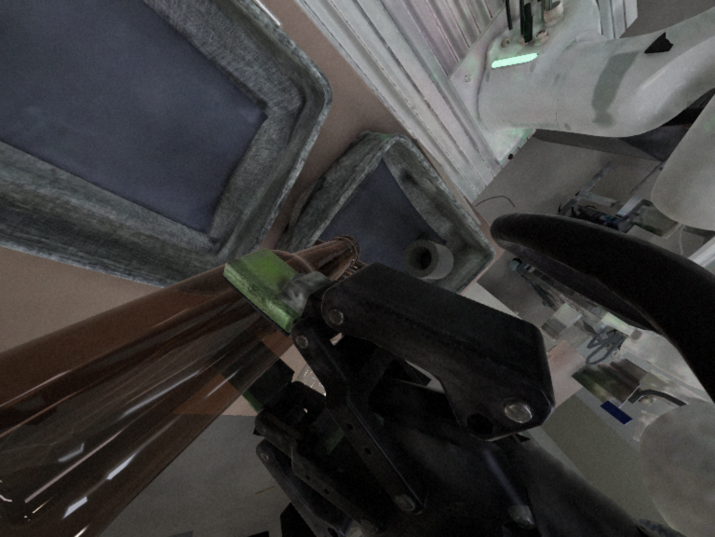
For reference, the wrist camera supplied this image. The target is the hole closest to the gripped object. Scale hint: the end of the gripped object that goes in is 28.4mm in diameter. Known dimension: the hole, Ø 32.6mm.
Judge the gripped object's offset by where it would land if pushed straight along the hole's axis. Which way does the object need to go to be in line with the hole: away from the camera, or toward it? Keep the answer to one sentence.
It needs to go away from the camera.
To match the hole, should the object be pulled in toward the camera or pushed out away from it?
Pushed out
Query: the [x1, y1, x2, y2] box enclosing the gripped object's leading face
[334, 234, 361, 263]
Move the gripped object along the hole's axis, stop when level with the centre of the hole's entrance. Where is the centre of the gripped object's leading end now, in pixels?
[425, 264]
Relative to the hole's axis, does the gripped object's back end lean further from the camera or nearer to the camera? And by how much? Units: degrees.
Nearer, 19°
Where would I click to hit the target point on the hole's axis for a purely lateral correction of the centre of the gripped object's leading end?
[341, 240]
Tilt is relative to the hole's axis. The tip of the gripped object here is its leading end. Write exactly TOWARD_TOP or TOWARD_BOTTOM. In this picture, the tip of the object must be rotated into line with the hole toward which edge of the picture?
TOWARD_BOTTOM
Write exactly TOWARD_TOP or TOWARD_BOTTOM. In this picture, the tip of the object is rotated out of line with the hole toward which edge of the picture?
TOWARD_TOP
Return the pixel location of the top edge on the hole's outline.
[422, 246]
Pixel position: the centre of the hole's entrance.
[419, 258]
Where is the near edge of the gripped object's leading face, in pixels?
[361, 250]
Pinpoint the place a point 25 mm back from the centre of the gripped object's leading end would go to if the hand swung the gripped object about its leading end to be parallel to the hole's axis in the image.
[326, 245]
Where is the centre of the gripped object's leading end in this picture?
[347, 249]
